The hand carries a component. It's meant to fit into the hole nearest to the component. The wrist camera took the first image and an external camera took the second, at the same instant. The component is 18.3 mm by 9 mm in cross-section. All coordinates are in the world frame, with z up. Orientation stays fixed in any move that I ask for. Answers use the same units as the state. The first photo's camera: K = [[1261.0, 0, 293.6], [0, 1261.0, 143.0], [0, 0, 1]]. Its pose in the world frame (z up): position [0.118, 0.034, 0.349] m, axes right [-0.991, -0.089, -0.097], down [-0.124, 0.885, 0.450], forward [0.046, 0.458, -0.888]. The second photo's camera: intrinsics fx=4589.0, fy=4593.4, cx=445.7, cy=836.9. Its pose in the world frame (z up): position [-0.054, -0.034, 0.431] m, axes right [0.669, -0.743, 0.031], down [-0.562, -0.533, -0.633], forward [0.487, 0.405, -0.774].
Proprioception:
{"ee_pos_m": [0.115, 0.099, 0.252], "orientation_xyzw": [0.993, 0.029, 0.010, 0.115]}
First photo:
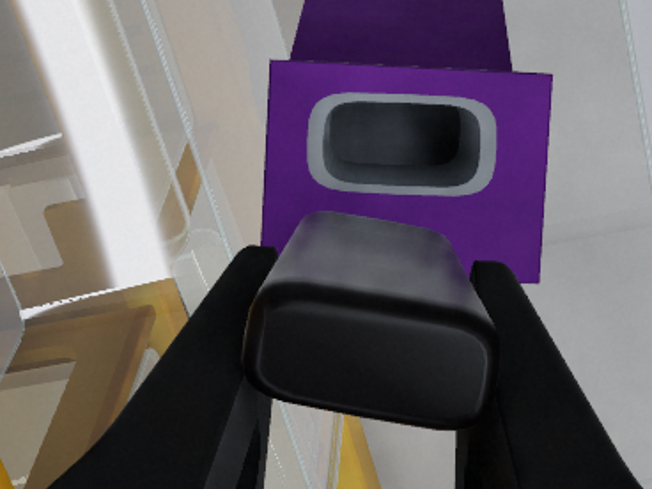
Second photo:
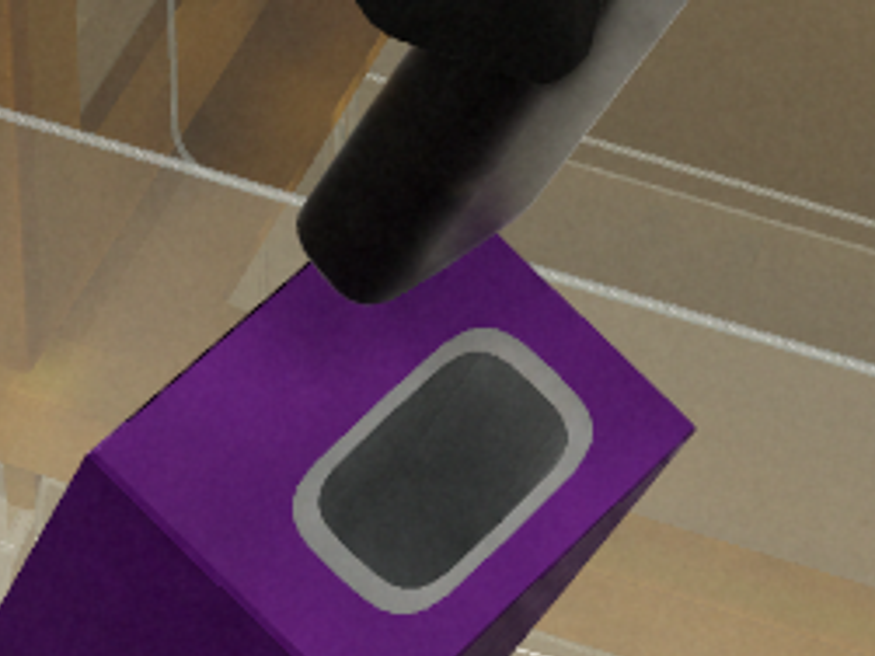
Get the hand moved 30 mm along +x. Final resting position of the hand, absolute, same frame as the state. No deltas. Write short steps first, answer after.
Now at [0.115, 0.099, 0.252]
Move by [0.030, 0.000, 0.000]
x: 0.115 + 0.030 = 0.145
y: 0.099 + 0.000 = 0.099
z: 0.252 + 0.000 = 0.252
Answer: [0.145, 0.099, 0.252]
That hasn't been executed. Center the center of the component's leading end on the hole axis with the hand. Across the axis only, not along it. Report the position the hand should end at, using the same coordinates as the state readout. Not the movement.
[0.113, 0.088, 0.247]
